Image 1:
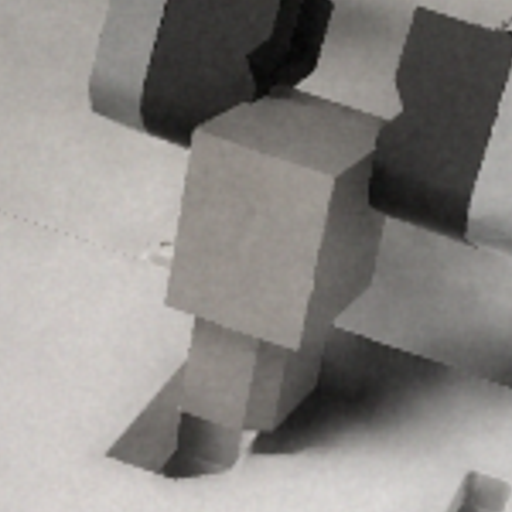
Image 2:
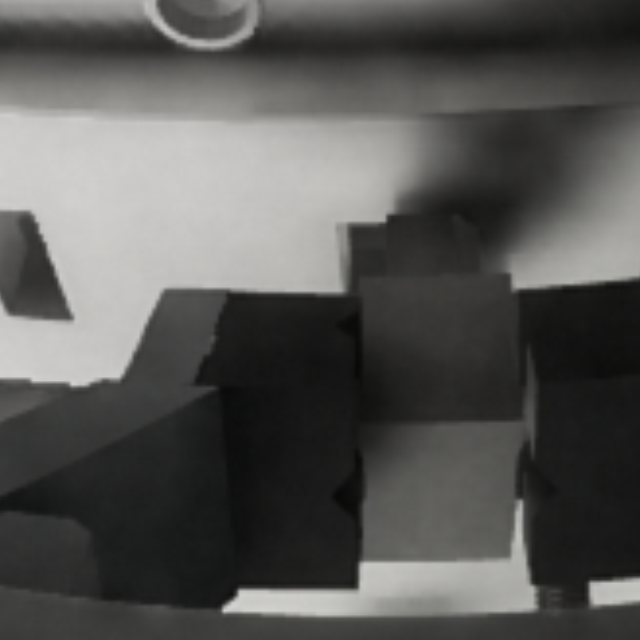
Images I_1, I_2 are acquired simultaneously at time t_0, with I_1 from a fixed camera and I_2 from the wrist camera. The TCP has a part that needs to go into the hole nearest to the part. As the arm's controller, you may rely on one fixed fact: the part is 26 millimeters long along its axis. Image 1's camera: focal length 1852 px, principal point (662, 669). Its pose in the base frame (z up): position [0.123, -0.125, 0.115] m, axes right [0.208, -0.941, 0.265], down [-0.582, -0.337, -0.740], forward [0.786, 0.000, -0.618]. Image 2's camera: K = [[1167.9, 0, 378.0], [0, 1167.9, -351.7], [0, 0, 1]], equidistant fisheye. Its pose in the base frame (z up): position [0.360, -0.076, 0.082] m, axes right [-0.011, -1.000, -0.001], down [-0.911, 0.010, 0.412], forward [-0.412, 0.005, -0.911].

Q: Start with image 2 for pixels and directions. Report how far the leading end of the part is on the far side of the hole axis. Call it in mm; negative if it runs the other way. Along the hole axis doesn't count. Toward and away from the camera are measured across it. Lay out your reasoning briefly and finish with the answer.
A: Image 2: leading end at (431, 275), hole at (393, 280)
Image 1: leading end at (253, 394), hole at (197, 422)
Let g be the gap along the axis, d the offset away from image 2's camera, and s the offset to the right in image 2
s ≈ 3.6 mm
In image 2 it looks -0.4 mm out along the axis: 0.82 g + 0.57 d - 0.01 s = -0.4
In image 1 it looks 3.4 mm out along the axis: 0.83 g - 0.54 d - 0.17 s = 3.4
Solving: g = 2.3 mm, d = -3.9 mm
Answer: -3.9
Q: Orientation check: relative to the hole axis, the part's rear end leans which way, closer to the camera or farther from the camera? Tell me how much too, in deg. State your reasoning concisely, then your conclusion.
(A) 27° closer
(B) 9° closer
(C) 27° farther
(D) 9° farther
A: Leading end at (431, 275)
20 mm back along its center line: (436, 442)
If it were straight, that would be at (438, 461)
The difference has a component of 16.3 px closer to the camera
At about 5.04 px/mm, that's 16.3 / 5.04 = 3.2 mm
Its rear end leans asin(3.2 / 20) = 9° that way, so its leading end points farther from the camera
Answer: B
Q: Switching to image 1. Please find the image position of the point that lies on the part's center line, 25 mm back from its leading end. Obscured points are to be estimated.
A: (304, 137)
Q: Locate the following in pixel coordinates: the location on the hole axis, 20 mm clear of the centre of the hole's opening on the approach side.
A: (223, 231)
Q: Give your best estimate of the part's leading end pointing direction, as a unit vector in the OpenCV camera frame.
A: [-0.28, 0.83, 0.48]
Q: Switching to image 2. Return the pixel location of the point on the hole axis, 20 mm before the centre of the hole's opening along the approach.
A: (395, 458)
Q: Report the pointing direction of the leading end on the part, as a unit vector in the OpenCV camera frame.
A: [0.01, -0.26, 0.97]
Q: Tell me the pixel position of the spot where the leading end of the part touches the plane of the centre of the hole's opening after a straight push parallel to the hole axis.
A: (430, 256)
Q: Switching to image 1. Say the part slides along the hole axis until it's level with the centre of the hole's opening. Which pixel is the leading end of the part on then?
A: (250, 414)
